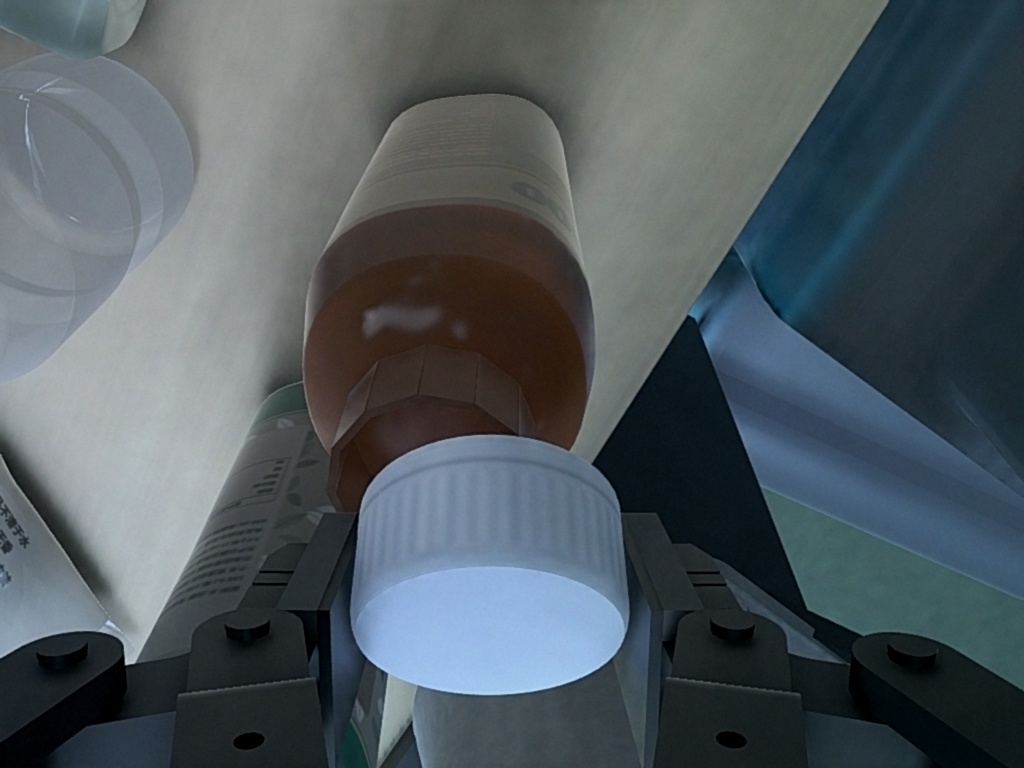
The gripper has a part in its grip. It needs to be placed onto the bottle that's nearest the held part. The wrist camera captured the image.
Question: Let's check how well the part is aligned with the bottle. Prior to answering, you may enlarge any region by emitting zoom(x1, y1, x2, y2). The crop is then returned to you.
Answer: zoom(230, 168, 830, 768)
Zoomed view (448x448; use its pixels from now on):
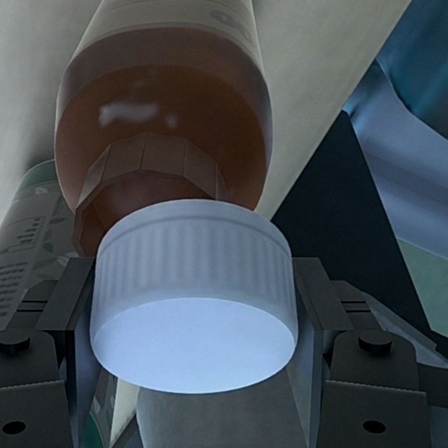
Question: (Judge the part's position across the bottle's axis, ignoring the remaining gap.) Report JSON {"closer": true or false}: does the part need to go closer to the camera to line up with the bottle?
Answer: {"closer": false}
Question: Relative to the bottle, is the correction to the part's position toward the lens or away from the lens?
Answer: Away from the lens
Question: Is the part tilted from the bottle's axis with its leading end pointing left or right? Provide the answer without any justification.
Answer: left
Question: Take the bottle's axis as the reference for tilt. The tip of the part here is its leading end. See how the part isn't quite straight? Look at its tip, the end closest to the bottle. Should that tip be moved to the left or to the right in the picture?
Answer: Right
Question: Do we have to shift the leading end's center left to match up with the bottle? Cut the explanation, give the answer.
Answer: yes
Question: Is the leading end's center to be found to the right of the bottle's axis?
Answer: yes
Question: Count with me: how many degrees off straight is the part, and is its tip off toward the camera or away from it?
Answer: 20 degrees, toward the camera.
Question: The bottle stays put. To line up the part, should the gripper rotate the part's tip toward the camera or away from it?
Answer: Rotate the tip 20° away from the camera.
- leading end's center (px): (194, 255)
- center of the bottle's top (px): (150, 237)
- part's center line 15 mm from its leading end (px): (194, 321)
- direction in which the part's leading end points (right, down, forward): [-0.01, -0.75, 0.67]
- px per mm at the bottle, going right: 4.8
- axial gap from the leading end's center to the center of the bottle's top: 6.9 mm
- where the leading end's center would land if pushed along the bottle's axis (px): (195, 236)
